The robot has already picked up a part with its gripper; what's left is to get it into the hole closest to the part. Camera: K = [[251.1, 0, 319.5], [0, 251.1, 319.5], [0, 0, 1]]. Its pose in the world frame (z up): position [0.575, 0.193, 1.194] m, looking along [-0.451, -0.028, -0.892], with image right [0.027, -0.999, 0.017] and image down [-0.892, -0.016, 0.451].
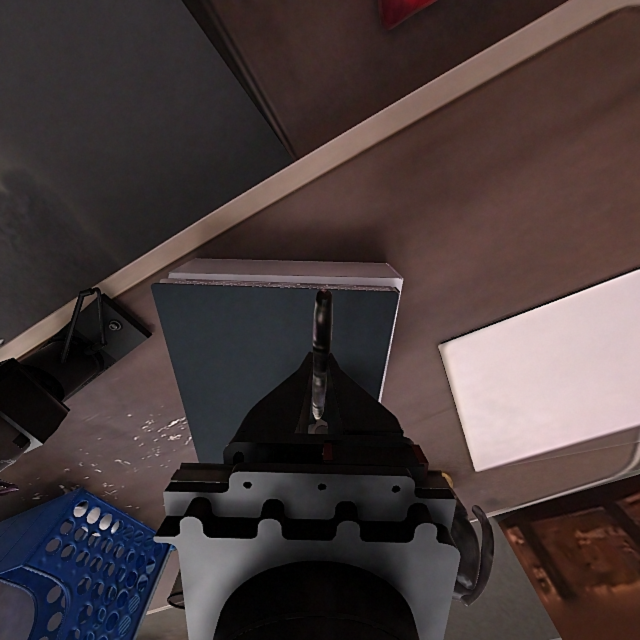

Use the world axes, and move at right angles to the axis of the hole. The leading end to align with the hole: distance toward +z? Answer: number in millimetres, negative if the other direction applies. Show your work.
Move to the right ≈ 5.7 mm, along [-0.02, -1.00, 0.07]
Move away from the viewer ≈ 1.8 mm, along [0.26, -0.08, -0.96]
z: 5.7 × 0.07 + 1.8 × -0.96 = -1.3 mm
Answer: -1.3
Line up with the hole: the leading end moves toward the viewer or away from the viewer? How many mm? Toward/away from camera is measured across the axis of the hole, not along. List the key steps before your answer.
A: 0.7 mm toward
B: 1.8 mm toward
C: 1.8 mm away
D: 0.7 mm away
Leading end at [317, 418], hole at [322, 432]
Gap along the axis ≈ 32.2 mm
Pushed straight in, it lands at [316, 434]
Its miss has a component of 1.8 px toward the viewer
Scale that way ≈ 1.02 px/mm
Offset = 1.8 / 1.02 = 1.8 mm
Answer: C
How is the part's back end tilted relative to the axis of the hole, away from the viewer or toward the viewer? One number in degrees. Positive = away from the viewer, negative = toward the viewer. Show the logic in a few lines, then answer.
If it were straight, the part would be seen about 27° from end-on
It's seen about 22° from end-on
Its back end leans 27 - 22 = 5° toward the viewer, so its leading end points away from the viewer
Answer: -5
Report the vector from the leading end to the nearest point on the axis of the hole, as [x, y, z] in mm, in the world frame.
[0.3, -5.8, -1.3]
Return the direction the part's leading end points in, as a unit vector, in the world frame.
[-0.94, 0.00, -0.34]
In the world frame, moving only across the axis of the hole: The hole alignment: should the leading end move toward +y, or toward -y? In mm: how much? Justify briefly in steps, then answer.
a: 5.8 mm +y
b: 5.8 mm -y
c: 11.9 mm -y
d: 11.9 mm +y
Move to the right ≈ 5.7 mm, along [-0.02, -1.00, 0.07]
Move away from the viewer ≈ 1.8 mm, along [0.26, -0.08, -0.96]
y: 5.7 × -1.0 + 1.8 × -0.08 = -5.8 mm
Answer: b
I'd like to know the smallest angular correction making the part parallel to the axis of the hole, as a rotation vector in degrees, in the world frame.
[0, 5, 0]
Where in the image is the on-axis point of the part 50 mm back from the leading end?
[319, 391]
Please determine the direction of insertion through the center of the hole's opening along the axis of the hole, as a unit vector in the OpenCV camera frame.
[-0.03, 0.75, 0.66]
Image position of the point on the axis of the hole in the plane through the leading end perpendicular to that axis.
[324, 416]
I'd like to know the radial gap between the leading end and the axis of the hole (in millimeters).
6.0 mm
